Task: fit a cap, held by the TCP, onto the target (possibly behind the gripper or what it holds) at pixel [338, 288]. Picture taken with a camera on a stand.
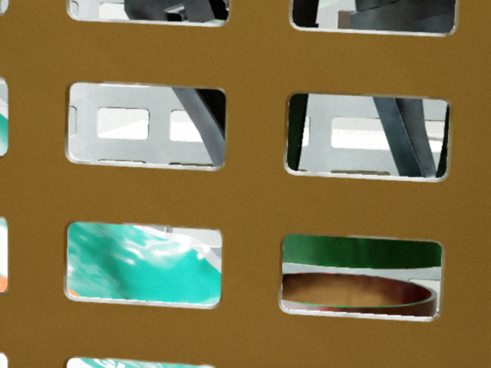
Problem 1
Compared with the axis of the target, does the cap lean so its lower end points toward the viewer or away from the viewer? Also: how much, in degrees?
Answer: 1° toward

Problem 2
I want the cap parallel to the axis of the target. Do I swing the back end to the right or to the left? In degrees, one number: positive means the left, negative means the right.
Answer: 0

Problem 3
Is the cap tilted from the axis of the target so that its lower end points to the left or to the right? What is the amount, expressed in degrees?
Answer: 0°

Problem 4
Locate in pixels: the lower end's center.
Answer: (350, 253)

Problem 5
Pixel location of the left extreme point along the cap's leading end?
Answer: (239, 248)

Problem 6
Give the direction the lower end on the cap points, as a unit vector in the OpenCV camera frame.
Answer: [-0.03, 1.00, 0.08]

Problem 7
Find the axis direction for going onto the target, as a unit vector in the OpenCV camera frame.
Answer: [-0.04, 0.99, 0.10]

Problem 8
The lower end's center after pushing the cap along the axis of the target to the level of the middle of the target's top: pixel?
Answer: (348, 288)
